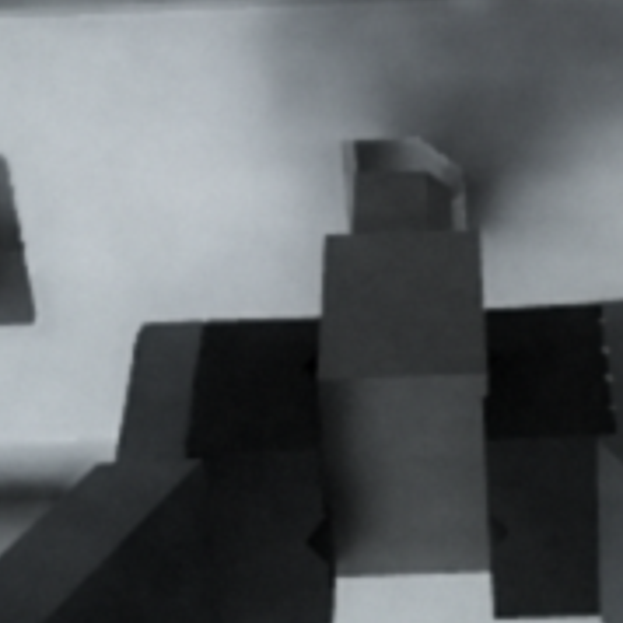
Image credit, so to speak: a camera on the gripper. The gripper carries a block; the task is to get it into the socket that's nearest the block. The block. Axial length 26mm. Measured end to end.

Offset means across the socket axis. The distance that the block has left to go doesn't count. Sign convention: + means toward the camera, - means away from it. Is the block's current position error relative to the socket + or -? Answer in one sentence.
The error is +.
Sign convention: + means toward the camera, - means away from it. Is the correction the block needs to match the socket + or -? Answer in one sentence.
The correction is -.
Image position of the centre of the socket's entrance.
(406, 224)
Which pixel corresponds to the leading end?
(405, 246)
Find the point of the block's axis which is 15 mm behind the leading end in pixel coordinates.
(406, 374)
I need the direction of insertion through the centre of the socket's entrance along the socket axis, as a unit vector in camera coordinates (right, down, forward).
[-0.02, -0.50, 0.87]
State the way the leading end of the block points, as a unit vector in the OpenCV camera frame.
[-0.04, -0.50, 0.87]
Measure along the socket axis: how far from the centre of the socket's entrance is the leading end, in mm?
4.6 mm
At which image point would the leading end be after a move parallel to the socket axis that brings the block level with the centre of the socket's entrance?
(406, 211)
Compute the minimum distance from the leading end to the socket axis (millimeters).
1.5
